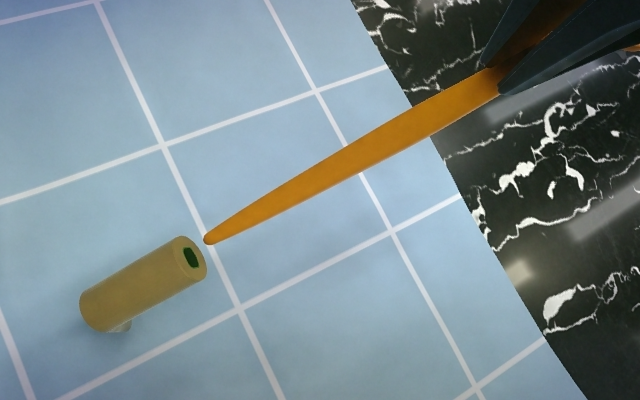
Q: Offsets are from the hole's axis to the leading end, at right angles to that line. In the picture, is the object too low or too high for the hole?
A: It's too high in the picture.
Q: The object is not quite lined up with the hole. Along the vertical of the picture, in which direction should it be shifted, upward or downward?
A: Downward
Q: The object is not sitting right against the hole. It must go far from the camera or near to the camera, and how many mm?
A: Near to the camera, by 3 mm.
